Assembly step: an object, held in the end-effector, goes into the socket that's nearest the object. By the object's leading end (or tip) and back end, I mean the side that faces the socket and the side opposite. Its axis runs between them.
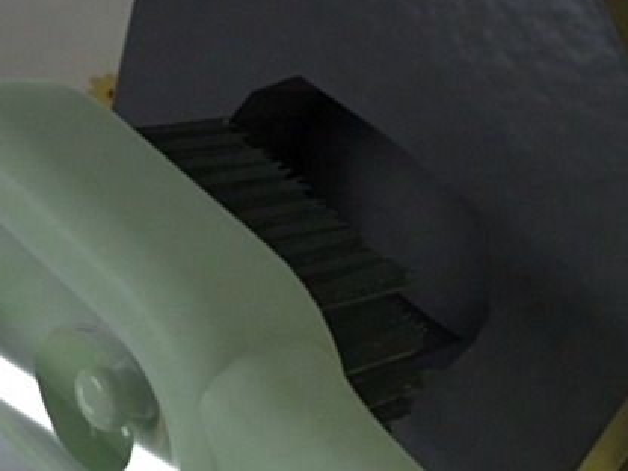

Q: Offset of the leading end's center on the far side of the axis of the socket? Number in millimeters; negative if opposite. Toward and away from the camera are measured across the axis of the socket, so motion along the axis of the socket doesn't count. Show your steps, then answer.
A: Leading end at (293, 276), socket at (350, 225)
Gap along the axis ≈ 23.0 mm
Pushed straight in, it lands at (388, 253)
Its miss has a component of 29.9 px towards the camera
Scale that way ≈ 4.74 px/mm
Offset = 29.9 / 4.74 = 6.3 mm
Answer: -6.3
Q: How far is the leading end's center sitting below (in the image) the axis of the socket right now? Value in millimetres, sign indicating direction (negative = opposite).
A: 5.6
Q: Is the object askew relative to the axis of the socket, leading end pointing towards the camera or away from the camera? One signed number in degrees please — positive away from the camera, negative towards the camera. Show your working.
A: Leading end at (293, 276)
30 mm back along its center line: (107, 322)
If it were straight, that would be at (122, 319)
The difference has a component of 15.7 px away from the camera
At about 5.38 px/mm, that's 15.7 / 5.38 = 2.9 mm
Its back end leans asin(2.9 / 30) = 6° that way, so its leading end points towards the camera
Answer: -6
